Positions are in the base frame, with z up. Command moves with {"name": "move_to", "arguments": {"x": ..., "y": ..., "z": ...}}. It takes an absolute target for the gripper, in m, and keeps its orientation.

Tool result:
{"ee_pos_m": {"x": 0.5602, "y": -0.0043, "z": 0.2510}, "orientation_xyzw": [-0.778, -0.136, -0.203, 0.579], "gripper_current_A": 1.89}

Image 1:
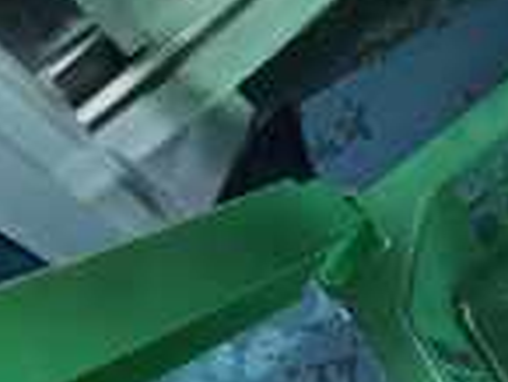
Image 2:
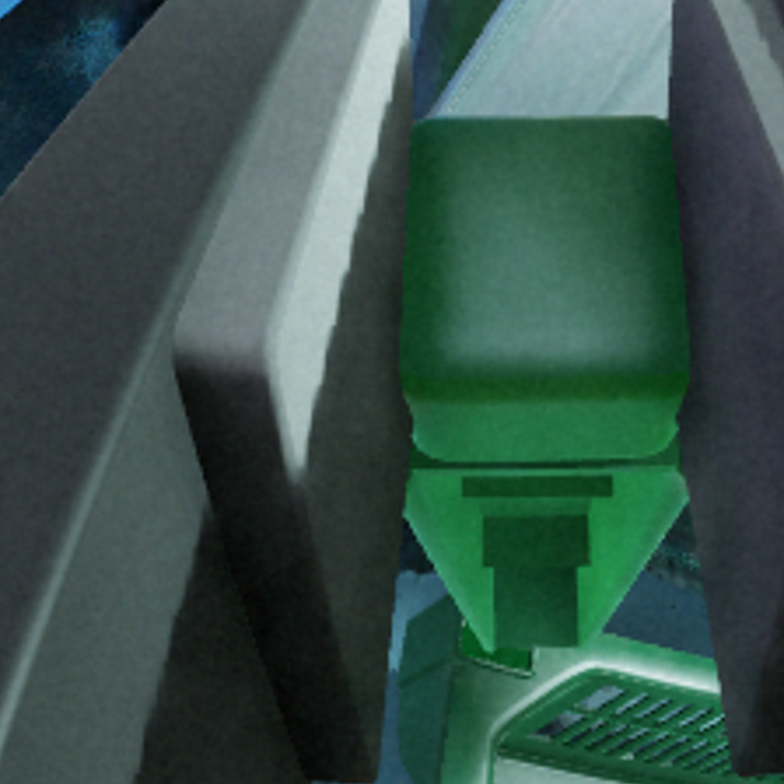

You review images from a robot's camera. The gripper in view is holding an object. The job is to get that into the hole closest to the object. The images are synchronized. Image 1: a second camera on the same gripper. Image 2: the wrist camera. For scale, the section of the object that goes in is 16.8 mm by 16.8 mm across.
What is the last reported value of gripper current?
1.89 A
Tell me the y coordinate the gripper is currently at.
-0.0043
